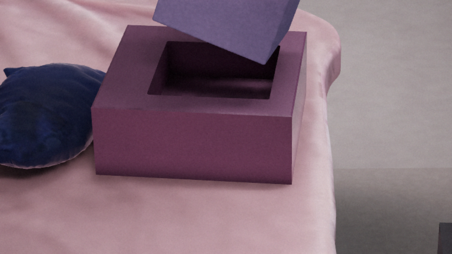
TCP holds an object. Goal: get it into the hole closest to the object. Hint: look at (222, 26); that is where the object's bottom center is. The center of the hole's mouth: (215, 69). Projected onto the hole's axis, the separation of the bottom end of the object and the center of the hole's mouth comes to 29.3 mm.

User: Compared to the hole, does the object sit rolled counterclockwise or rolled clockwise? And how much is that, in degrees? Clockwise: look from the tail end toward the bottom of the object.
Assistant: 8° clockwise
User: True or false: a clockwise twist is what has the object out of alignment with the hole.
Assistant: True
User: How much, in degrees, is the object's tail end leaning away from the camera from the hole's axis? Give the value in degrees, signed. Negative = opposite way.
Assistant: 4
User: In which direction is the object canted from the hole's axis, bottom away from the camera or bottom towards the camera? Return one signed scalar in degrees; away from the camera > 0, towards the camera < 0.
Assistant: -4
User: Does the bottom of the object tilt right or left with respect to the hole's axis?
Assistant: Left
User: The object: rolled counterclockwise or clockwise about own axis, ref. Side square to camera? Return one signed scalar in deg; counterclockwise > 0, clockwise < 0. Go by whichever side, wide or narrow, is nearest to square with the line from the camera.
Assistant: -8
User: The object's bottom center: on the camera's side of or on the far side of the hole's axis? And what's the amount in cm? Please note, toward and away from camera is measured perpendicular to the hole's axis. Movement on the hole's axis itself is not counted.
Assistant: 0.13 cm to the camera's side
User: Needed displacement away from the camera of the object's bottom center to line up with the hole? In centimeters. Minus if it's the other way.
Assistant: 0.13
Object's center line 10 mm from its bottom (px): (227, 11)
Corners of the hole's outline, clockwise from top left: (166, 40), (280, 45), (269, 100), (146, 94)
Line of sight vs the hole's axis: 63°
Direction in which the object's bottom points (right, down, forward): [-0.32, 0.86, 0.41]
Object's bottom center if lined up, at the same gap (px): (214, 25)
